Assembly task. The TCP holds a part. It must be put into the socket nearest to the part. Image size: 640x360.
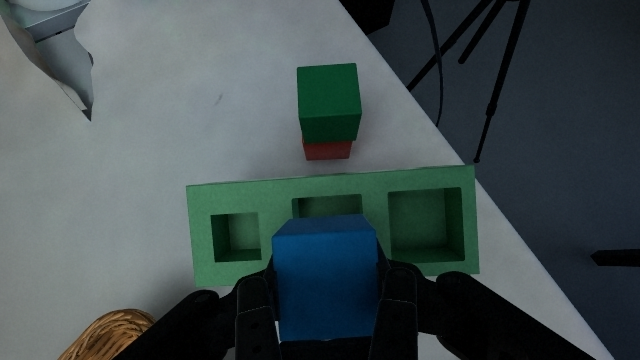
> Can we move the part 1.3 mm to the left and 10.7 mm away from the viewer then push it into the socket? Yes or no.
No. That move goes the wrong way. Move the part 1.3 mm to the left and 10.7 mm toward the viewer. Then guide it straight in.
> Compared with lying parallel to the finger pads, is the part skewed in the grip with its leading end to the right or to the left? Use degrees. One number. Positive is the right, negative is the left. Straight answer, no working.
1
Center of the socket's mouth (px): [328, 232]
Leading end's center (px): [328, 254]
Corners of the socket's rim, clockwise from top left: [291, 198], [361, 193], [366, 265], [296, 269]
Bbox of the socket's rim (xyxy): [291, 193, 366, 269]
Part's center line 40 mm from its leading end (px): [327, 278]
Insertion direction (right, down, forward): [0.06, -0.05, 1.00]
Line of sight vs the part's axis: 17°
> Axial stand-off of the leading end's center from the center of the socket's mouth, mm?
Unclear when looking along the axis: about 11 to 31 mm. A look from the side would help.
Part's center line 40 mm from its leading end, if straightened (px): [325, 281]
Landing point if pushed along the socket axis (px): [329, 247]
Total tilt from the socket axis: 2°
